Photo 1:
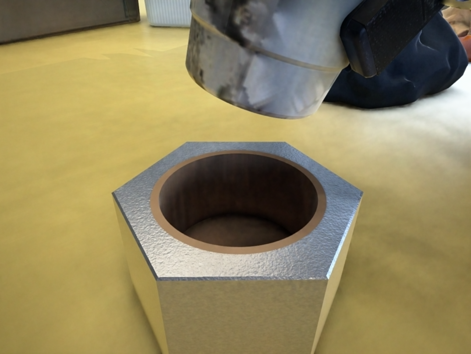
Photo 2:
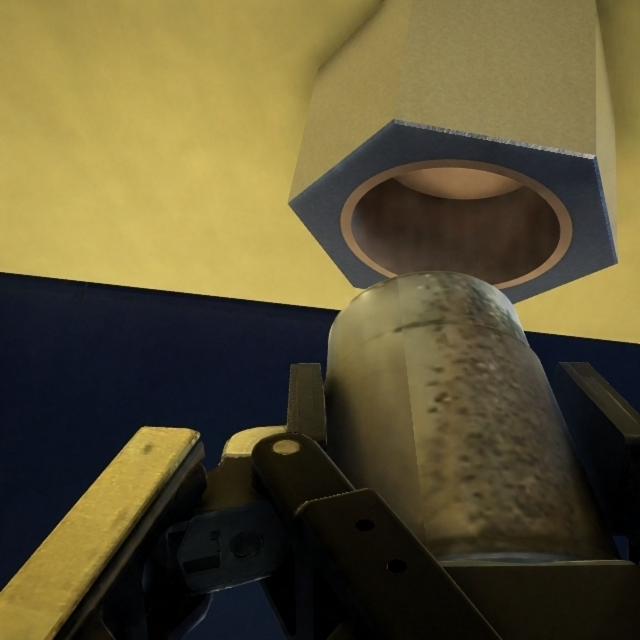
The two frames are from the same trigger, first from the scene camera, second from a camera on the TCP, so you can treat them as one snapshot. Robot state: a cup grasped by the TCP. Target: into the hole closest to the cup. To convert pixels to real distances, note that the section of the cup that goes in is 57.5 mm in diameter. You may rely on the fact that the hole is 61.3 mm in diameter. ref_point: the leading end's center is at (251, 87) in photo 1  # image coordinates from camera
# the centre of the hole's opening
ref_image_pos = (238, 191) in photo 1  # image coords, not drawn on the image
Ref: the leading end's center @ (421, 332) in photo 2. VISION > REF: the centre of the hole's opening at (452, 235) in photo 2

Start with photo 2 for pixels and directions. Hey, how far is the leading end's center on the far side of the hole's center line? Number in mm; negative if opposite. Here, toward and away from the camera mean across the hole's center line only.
-10.2
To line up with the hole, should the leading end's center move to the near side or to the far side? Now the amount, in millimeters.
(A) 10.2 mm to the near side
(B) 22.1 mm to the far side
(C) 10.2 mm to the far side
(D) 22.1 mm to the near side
C
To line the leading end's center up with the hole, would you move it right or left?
Right
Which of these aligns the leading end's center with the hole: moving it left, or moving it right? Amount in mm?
5.5 mm right
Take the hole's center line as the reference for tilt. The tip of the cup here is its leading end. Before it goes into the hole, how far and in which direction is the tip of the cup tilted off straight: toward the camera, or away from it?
12° away from the camera
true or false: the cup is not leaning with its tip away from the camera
false
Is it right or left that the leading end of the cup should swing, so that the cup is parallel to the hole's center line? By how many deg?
12° right
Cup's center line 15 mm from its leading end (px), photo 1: (266, 45)
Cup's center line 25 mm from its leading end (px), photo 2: (433, 414)
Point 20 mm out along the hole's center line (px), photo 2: (446, 294)
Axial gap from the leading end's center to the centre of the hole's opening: 37.7 mm
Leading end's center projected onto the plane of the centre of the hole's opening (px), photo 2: (434, 213)
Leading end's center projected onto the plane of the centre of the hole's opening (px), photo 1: (248, 176)
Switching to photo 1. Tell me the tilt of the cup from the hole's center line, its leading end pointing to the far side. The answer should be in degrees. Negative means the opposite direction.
0
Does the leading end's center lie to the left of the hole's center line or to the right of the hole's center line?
Right
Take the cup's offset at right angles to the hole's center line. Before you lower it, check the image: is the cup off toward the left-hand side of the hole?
No
